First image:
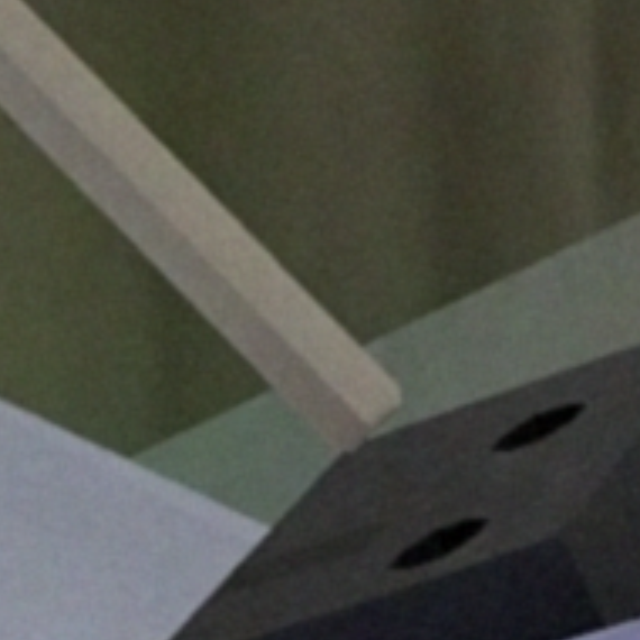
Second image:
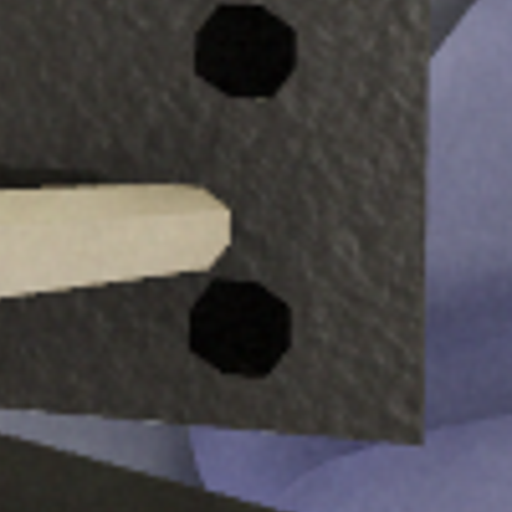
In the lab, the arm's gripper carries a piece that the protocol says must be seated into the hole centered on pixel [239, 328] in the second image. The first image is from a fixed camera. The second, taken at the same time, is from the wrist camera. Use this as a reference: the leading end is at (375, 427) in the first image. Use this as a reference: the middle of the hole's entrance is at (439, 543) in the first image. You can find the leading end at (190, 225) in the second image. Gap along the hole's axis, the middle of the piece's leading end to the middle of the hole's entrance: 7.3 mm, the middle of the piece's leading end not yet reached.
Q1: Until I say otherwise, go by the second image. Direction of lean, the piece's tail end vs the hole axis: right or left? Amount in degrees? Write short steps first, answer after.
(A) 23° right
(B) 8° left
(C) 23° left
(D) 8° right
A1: Leading end at (190, 225)
30 mm back along its center line: (86, 234)
If it were straight, that would be at (288, 284)
The difference has a component of 192.6 px left
At about 16.66 px/mm, that's 192.6 / 16.66 = 11.6 mm
Its tail end leans asin(11.6 / 30) = 23° that way, so its leading end points right
Answer: C
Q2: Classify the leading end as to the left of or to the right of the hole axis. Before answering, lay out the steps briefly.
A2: Leading end at (190, 225), hole at (239, 328)
Gap along the axis ≈ 7.3 mm
Pushed straight in, it lands at (171, 214)
Its miss has a component of 64.7 px left
Scale that way ≈ 14.13 px/mm
Offset = 64.7 / 14.13 = 4.6 mm
Answer: left
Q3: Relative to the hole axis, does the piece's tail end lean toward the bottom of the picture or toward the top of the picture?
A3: up
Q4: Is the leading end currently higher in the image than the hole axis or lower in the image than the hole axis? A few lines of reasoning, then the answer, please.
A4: Leading end at (190, 225), hole at (239, 328)
Gap along the axis ≈ 7.3 mm
Pushed straight in, it lands at (171, 214)
Its miss has a component of 112.4 px toward the top of the picture
Scale that way ≈ 13.51 px/mm
Offset = 112.4 / 13.51 = 8.3 mm
Answer: higher
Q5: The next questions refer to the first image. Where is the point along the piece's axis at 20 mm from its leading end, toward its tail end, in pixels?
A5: (179, 226)
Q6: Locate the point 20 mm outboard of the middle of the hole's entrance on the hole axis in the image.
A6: (314, 290)
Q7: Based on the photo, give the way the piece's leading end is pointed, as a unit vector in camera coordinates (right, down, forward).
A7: [0.70, 0.71, -0.06]
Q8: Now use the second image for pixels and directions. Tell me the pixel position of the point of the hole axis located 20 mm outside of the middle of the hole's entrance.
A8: (304, 374)
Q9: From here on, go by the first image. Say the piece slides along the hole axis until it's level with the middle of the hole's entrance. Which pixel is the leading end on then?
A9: (420, 517)
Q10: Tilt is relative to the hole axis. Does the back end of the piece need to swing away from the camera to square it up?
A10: No
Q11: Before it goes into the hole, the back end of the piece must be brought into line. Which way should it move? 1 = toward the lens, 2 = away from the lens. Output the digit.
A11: 1
